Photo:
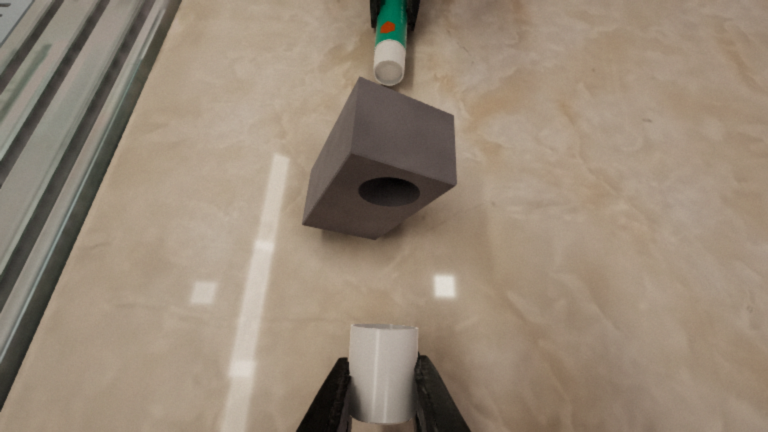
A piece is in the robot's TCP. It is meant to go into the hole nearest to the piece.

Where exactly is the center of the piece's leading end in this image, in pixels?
[384, 326]

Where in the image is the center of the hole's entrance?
[389, 193]

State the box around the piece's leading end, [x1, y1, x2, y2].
[350, 323, 418, 329]

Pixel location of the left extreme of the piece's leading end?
[350, 324]

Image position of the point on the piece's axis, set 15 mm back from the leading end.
[382, 383]

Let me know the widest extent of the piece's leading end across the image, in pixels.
67

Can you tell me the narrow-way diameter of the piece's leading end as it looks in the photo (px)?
5

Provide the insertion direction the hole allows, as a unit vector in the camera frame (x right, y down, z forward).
[0.05, -0.91, 0.40]

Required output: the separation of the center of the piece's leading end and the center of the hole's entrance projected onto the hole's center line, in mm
43

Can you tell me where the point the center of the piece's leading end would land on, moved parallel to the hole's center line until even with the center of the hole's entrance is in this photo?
[391, 195]

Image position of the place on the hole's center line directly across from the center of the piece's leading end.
[381, 325]

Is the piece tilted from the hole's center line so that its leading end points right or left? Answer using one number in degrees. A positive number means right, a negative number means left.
-0.6

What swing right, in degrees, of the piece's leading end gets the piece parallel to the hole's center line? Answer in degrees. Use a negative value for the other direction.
0.6

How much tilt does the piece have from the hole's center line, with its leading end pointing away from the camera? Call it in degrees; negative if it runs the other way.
-8.4

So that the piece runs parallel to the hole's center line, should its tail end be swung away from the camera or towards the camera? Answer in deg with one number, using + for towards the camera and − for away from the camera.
8.4
